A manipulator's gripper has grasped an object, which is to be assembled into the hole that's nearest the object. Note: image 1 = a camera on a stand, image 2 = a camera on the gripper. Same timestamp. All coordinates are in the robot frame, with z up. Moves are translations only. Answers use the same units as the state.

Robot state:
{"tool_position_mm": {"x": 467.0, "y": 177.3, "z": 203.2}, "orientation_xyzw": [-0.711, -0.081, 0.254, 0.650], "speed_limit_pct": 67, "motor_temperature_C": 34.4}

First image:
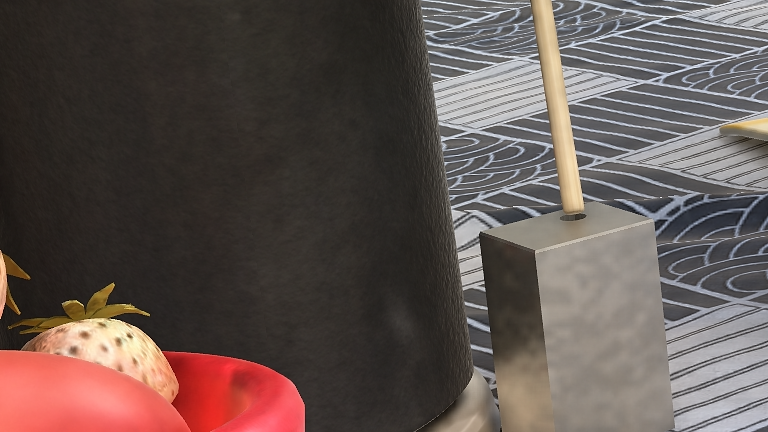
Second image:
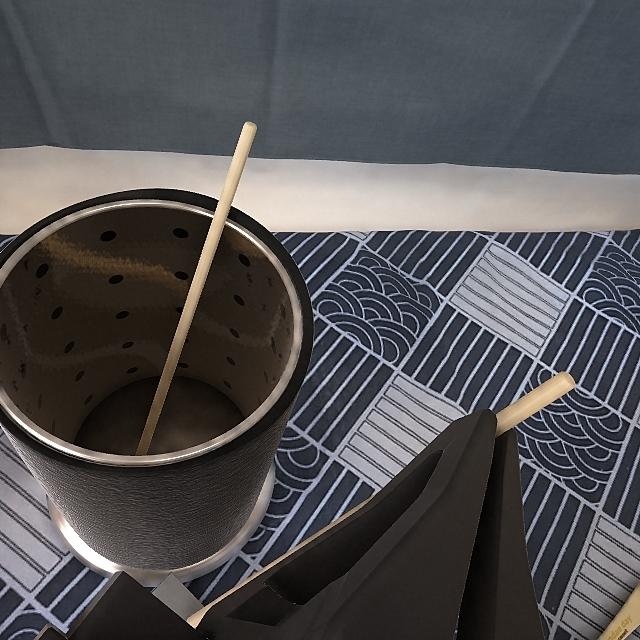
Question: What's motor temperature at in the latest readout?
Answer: 34.4 C
